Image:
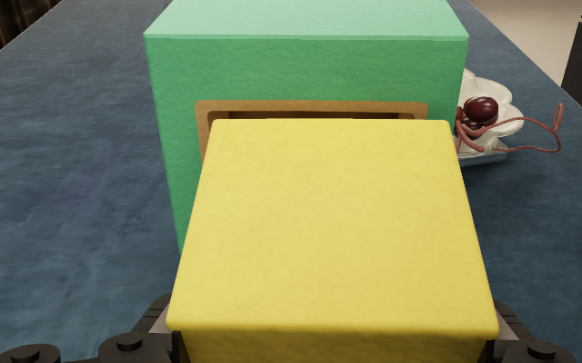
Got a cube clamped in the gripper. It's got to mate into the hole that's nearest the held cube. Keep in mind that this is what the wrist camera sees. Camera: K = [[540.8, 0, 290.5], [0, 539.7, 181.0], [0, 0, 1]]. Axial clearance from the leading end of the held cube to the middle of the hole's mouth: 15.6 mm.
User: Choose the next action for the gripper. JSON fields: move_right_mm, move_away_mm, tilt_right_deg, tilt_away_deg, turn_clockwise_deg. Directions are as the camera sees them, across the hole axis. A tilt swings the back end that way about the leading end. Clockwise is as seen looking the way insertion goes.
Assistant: {"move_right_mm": -6.2, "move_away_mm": 10.4, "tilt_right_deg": -1, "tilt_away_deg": -10, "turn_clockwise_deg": 0}
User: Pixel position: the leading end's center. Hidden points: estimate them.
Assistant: (326, 200)
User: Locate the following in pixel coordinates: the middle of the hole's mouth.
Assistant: (309, 198)
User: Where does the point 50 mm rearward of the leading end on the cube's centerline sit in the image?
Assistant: (327, 330)
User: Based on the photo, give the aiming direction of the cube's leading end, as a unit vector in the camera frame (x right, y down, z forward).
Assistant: [0.05, -0.69, 0.72]
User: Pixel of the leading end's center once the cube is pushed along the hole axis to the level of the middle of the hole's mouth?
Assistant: (327, 175)
